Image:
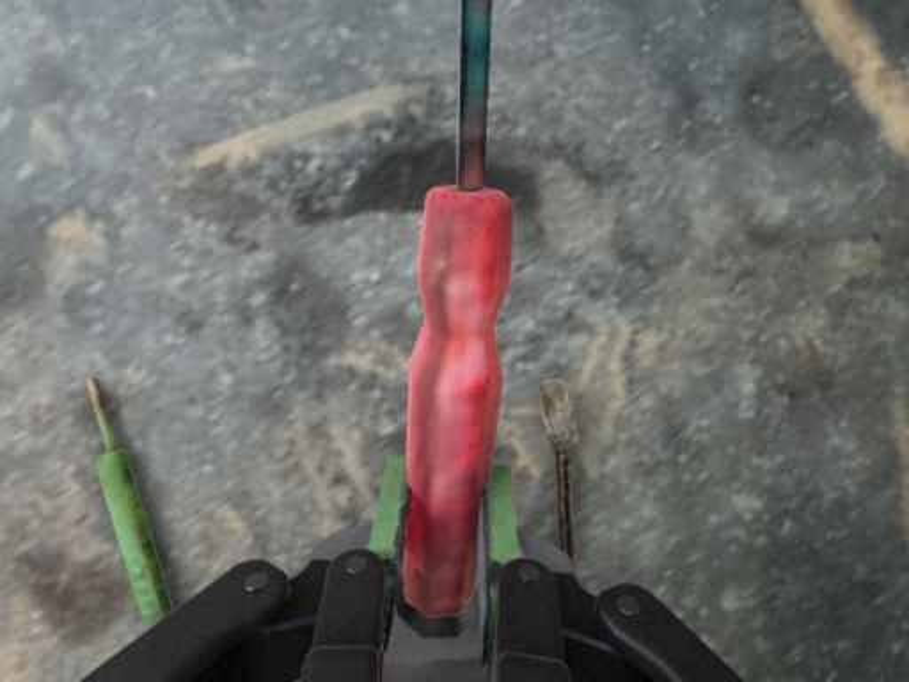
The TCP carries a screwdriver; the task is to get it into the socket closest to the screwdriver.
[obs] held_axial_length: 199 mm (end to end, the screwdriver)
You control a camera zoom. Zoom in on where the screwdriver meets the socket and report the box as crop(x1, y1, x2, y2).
crop(310, 322, 670, 682)
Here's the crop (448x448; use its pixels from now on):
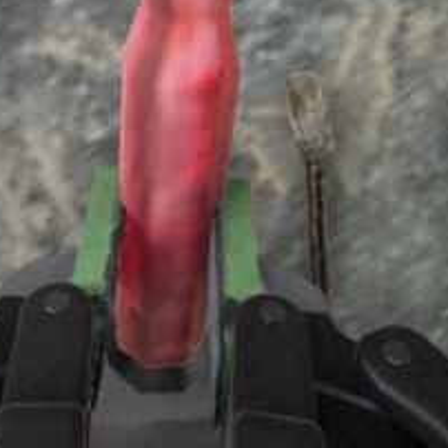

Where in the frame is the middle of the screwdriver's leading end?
(160, 331)

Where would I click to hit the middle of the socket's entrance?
(156, 343)

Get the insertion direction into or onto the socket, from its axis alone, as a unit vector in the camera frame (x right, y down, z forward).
[-0.19, 0.85, 0.49]

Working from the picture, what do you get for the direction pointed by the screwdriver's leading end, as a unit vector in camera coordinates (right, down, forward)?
[-0.06, 0.90, 0.44]

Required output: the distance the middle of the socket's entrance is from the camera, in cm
20.1 cm

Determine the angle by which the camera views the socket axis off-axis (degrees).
34.0°

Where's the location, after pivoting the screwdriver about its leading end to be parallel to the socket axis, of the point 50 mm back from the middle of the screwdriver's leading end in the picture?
(200, 191)

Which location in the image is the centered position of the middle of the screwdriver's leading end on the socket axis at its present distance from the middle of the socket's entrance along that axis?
(169, 298)

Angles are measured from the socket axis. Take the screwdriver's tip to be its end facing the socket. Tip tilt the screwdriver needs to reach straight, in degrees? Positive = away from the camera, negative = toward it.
+1.8°

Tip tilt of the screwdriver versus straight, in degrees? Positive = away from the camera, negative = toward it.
-1.8°

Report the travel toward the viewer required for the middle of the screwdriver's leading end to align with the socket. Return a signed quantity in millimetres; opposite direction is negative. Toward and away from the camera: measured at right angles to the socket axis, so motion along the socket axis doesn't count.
-10.3

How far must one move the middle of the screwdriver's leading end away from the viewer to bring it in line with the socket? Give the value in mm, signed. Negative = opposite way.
+10.3

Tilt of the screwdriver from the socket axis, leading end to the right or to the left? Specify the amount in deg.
right, 8.3°

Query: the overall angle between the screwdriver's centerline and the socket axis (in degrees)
8.5°
